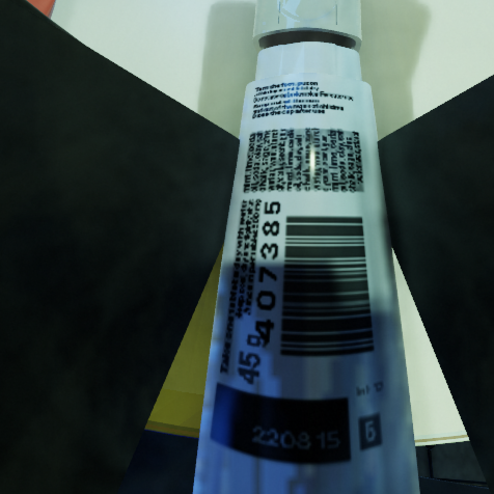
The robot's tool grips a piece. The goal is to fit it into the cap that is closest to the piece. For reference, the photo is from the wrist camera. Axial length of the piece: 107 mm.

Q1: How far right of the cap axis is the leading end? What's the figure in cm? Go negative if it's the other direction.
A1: 0.07

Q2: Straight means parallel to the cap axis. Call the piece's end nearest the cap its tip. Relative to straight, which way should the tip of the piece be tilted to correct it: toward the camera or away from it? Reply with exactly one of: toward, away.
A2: toward

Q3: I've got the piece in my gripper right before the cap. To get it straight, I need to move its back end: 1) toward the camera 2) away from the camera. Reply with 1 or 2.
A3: 2

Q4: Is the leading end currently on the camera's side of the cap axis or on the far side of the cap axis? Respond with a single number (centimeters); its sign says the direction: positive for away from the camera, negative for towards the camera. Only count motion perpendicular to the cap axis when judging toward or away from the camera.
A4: -0.35

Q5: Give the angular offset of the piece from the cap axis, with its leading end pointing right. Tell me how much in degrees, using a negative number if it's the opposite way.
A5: -1
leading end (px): [308, 63]
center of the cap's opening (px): [307, 48]
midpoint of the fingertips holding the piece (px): [305, 158]
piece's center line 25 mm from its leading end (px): [308, 119]
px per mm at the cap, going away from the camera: 1.2
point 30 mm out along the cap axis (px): [305, 115]
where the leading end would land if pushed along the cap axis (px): [309, 44]
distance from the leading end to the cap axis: 0.36 cm
